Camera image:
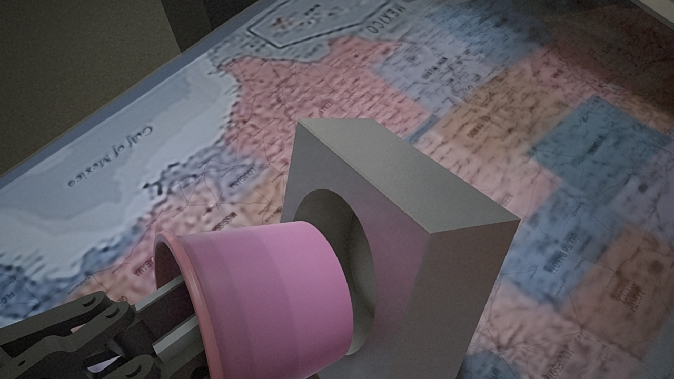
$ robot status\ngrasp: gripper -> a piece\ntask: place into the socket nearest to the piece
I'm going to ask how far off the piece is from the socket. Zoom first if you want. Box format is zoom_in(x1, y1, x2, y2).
zoom_in(140, 79, 440, 379)
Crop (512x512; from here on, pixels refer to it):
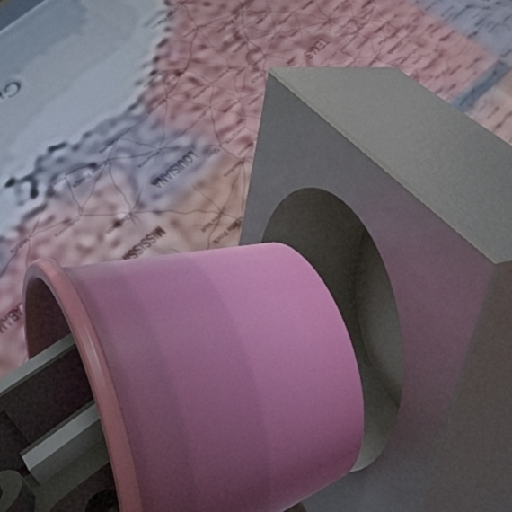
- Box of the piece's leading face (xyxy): [245, 241, 365, 478]

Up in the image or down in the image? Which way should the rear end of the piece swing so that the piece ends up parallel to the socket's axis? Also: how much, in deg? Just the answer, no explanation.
6° up

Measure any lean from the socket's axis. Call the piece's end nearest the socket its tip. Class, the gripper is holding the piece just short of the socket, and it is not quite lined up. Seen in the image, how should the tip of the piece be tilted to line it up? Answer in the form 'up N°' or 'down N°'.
down 6°
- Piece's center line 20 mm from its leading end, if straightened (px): (220, 374)
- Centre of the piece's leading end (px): (299, 359)
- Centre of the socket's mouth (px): (319, 327)
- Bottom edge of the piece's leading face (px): (332, 478)
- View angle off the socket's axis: 60°
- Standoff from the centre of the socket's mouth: 5 mm
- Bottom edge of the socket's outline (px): (345, 471)

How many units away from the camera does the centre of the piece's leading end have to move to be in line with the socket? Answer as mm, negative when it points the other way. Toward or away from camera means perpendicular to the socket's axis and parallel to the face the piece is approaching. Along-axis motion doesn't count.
-2

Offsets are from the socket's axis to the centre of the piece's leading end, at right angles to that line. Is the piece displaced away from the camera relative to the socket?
Yes
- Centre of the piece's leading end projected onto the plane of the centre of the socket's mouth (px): (318, 355)

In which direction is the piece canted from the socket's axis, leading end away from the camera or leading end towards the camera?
Towards

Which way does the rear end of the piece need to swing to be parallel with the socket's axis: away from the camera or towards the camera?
Towards
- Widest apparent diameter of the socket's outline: 286 px
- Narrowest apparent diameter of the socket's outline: 141 px
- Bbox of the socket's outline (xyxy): [255, 187, 402, 471]
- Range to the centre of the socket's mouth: 20.6 cm
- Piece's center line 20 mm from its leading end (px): (220, 384)
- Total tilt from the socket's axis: 7°
